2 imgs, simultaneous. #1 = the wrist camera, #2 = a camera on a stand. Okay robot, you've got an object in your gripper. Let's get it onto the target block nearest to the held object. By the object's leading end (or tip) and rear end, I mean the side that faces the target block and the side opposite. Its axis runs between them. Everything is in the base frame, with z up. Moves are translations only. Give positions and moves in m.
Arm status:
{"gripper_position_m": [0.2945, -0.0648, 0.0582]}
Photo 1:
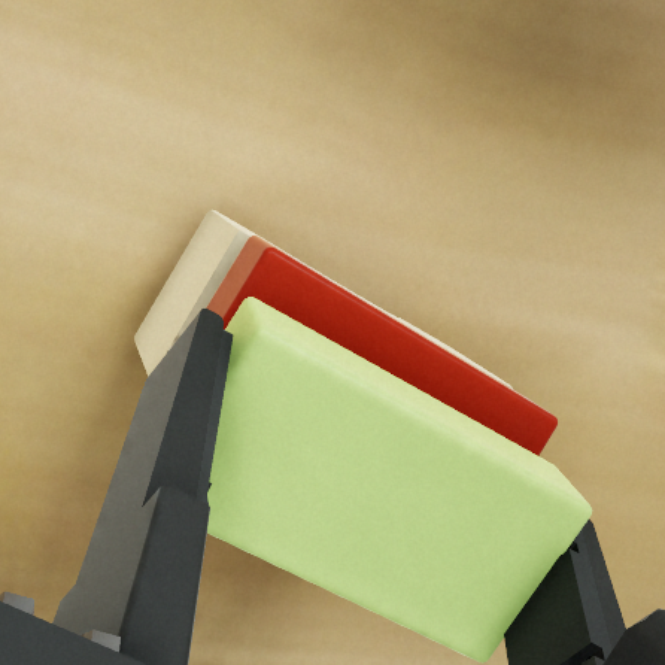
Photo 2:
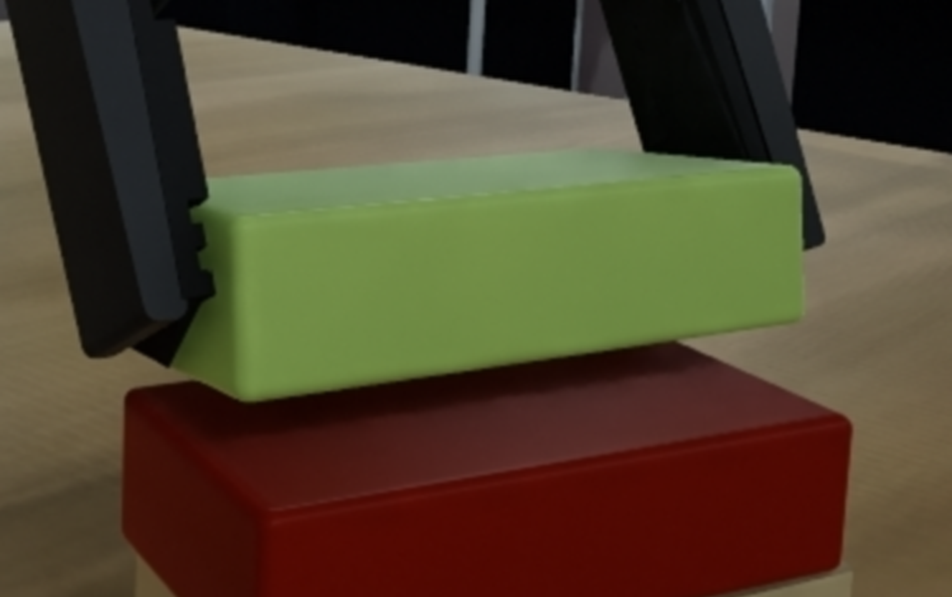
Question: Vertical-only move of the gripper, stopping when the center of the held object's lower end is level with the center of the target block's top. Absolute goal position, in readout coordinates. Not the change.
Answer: [0.2945, -0.0648, 0.0540]
